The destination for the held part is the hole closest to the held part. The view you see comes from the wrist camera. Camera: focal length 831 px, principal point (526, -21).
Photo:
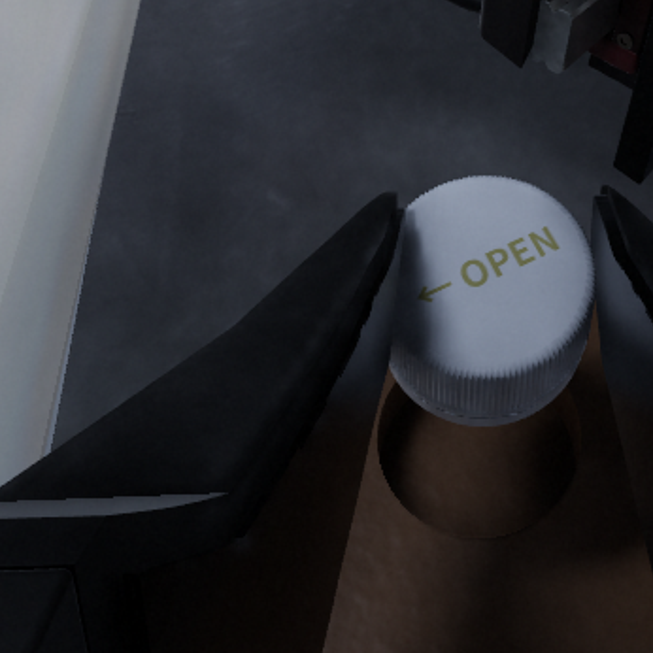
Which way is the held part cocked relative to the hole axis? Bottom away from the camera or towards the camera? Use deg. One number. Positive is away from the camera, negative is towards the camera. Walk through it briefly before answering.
If it were straight, the held part would be seen about 37° from end-on
It's seen about 26° from end-on
Its tail end leans 37 - 26 = 11° towards the camera, so its bottom points away from the camera
Answer: 11

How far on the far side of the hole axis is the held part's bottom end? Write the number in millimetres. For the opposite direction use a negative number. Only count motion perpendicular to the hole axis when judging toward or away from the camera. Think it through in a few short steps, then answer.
Bottom at (484, 318), hole at (480, 428)
Gap along the axis ≈ 25.6 mm
Pushed straight in, it lands at (477, 422)
Its miss has a component of 6.0 px away from the camera
Scale that way ≈ 6.03 px/mm
Offset = 6.0 / 6.03 = 1.0 mm
Answer: 1.0

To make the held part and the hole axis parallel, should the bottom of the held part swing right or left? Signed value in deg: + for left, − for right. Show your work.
Bottom at (484, 318)
10 mm back along its center line: (486, 283)
If it were straight, that would be at (487, 271)
The difference has a component of 0.6 px left
At about 7.2 px/mm, that's 0.6 / 7.2 = 0.1 mm
Its tail end leans asin(0.1 / 10) = 1° that way, so its bottom points right
Answer: 1
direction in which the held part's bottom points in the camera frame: [-0.06, 0.75, 0.66]
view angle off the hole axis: 31°
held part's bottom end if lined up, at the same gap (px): (487, 324)
